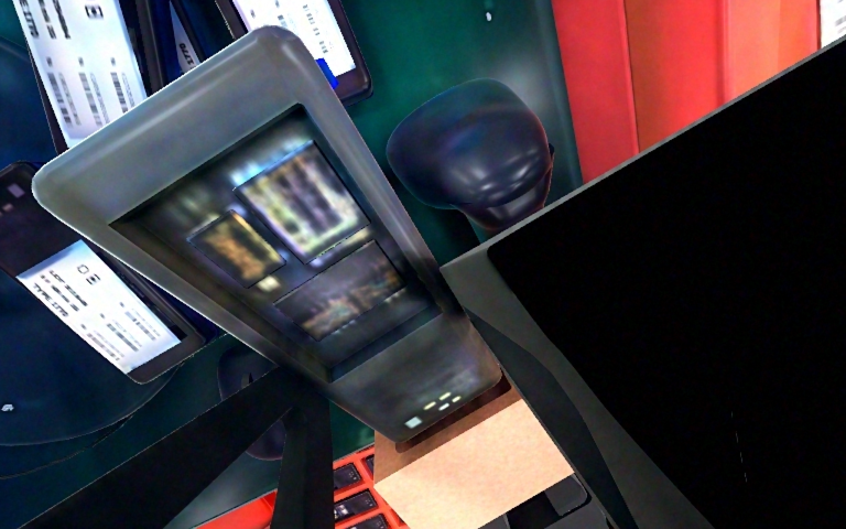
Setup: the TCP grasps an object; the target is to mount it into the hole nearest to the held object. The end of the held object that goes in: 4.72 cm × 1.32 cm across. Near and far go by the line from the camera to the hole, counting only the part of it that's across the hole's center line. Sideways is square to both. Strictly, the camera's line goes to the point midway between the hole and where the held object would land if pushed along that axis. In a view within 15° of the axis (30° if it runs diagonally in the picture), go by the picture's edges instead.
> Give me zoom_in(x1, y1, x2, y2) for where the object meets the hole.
zoom_in(0, 29, 500, 529)
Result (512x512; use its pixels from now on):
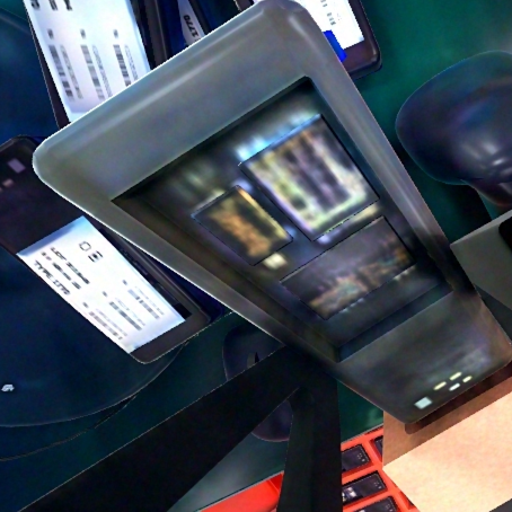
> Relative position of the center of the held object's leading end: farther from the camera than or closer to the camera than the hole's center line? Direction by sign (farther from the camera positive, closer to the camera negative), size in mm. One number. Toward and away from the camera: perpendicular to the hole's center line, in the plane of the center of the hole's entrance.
0
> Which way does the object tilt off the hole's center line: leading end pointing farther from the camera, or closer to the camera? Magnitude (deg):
Farther, 16.5°
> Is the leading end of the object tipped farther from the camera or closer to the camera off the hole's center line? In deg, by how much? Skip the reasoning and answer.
Farther, 16.5°
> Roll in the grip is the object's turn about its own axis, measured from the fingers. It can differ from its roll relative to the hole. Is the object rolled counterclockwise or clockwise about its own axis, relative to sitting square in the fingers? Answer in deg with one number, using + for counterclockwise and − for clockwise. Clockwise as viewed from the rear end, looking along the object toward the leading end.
1.5
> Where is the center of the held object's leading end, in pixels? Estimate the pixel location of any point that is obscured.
(457, 380)
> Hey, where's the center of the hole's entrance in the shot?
(461, 386)
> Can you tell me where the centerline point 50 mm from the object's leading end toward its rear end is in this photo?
(384, 303)
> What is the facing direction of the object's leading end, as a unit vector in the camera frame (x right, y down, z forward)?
[0.45, 0.69, 0.57]
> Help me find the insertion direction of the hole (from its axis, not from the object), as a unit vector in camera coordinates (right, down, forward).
[0.48, 0.82, 0.30]
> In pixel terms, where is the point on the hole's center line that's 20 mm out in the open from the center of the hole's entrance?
(435, 348)
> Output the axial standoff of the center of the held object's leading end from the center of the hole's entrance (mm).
3 mm
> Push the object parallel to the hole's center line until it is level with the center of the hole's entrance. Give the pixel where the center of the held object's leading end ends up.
(461, 386)
